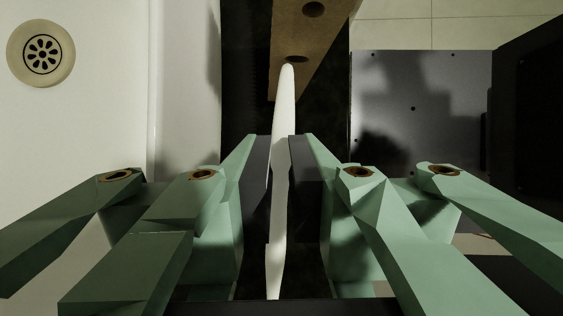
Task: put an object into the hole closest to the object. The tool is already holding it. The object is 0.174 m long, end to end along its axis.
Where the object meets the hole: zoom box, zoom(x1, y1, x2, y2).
zoom(230, 20, 360, 150)
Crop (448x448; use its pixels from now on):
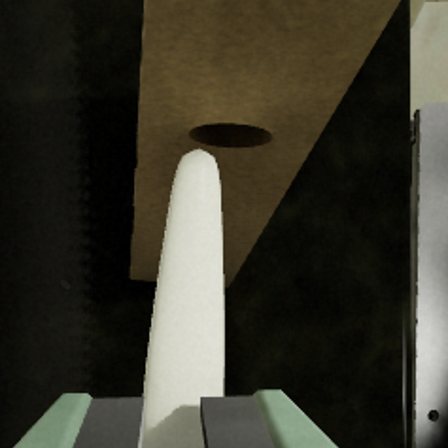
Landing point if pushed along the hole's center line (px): (200, 134)
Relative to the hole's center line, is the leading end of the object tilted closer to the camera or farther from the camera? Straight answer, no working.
Farther
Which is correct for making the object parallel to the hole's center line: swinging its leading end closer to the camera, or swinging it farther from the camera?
Closer
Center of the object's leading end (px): (198, 150)
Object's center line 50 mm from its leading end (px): (180, 441)
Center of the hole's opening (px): (230, 136)
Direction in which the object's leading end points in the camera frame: [0.06, -0.98, 0.19]
